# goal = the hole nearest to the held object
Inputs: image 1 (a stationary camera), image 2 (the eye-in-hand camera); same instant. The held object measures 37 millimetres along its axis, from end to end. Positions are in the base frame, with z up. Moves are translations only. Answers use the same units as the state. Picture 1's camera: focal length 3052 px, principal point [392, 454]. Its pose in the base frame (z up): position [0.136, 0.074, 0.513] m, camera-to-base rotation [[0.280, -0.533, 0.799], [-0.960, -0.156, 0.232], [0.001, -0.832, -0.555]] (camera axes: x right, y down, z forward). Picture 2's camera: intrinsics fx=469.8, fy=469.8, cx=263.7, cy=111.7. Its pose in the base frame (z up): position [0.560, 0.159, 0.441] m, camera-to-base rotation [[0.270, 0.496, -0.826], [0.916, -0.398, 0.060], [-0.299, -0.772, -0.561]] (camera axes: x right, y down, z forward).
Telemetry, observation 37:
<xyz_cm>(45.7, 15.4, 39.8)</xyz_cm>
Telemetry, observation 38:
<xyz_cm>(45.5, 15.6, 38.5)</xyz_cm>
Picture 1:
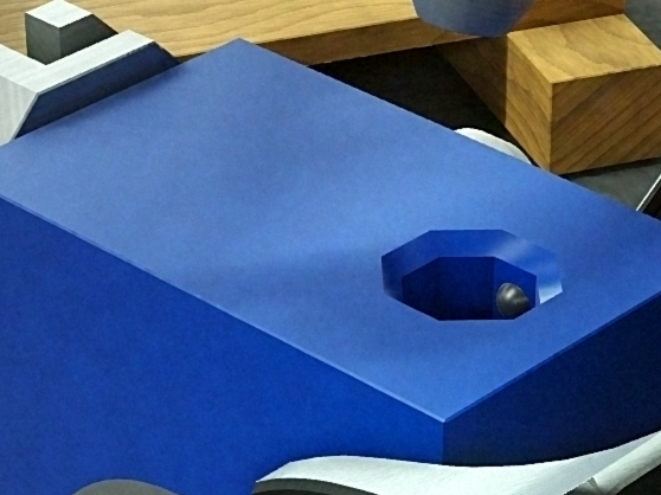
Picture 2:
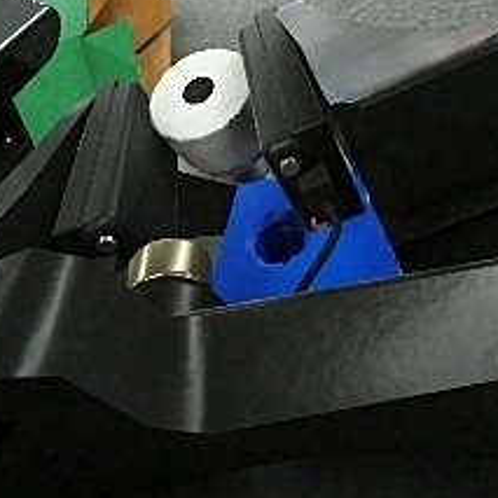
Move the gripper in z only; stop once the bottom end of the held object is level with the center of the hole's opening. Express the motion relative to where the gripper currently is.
(0.0, 0.0, -3.3)

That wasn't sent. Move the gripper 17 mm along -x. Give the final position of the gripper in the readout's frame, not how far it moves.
(43.8, 15.6, 38.5)

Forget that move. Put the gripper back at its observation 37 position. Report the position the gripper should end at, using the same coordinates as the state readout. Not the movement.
(45.7, 15.4, 39.8)
